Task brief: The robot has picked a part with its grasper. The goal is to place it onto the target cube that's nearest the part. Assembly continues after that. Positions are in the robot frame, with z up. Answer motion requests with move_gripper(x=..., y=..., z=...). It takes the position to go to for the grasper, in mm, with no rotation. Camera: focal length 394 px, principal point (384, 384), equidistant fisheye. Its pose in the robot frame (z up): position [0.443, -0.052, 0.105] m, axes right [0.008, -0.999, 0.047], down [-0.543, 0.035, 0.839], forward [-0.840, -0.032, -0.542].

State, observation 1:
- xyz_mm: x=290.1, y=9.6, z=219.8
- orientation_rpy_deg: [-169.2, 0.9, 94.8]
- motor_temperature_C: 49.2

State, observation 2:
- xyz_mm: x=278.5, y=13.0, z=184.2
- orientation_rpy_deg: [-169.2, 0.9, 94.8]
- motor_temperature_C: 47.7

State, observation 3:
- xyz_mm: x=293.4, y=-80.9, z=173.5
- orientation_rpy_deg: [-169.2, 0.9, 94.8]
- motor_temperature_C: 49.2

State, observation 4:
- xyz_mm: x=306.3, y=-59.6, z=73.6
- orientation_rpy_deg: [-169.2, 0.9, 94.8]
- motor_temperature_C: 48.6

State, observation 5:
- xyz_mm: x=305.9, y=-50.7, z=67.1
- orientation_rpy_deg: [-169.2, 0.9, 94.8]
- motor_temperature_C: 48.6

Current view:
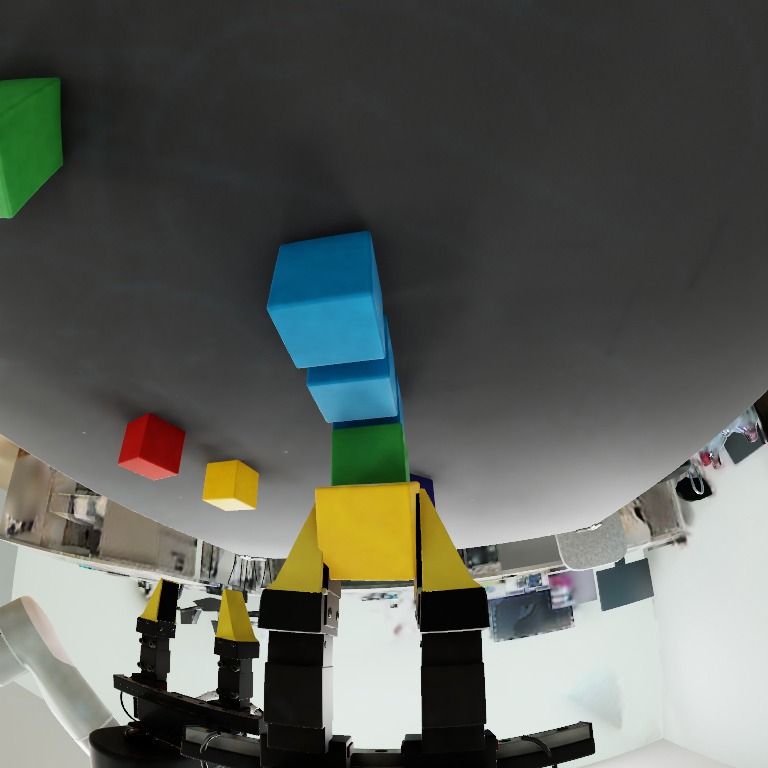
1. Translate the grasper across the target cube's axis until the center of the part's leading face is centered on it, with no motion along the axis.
move_gripper(x=305.7, y=-45.7, z=67.1)

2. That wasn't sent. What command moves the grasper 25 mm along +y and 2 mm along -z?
move_gripper(x=305.9, y=-25.7, z=65.1)

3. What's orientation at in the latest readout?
[-169.2, 0.9, 94.8]

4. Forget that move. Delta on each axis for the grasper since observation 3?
x=12.5, y=30.2, z=-106.4
